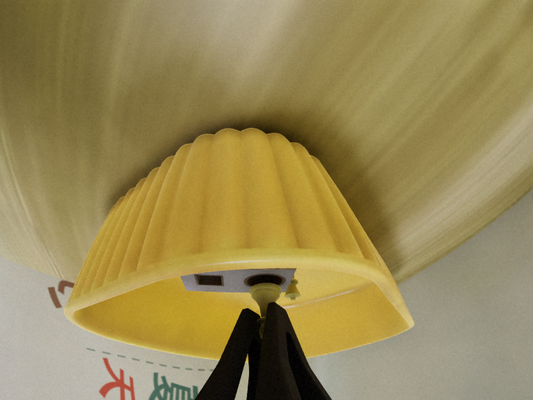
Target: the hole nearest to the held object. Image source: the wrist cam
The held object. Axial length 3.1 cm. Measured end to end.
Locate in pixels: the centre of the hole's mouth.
(264, 281)
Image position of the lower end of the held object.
(265, 289)
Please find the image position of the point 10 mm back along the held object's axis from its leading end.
(266, 306)
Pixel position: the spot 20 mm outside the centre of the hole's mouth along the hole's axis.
(266, 317)
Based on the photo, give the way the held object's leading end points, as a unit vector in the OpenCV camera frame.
[-0.05, -0.70, 0.72]
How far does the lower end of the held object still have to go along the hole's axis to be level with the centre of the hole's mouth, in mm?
2.9 mm
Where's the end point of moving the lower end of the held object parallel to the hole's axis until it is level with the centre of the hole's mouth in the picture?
(265, 284)
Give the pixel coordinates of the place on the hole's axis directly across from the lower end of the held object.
(265, 286)
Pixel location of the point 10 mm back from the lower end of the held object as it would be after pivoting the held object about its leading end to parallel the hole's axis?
(266, 306)
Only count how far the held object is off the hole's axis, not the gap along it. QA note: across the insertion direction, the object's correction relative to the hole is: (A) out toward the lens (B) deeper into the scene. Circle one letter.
A
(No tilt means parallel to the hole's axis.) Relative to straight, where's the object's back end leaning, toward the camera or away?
It's leaning toward the camera.
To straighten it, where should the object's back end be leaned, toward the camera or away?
It should be leaned away from the camera.
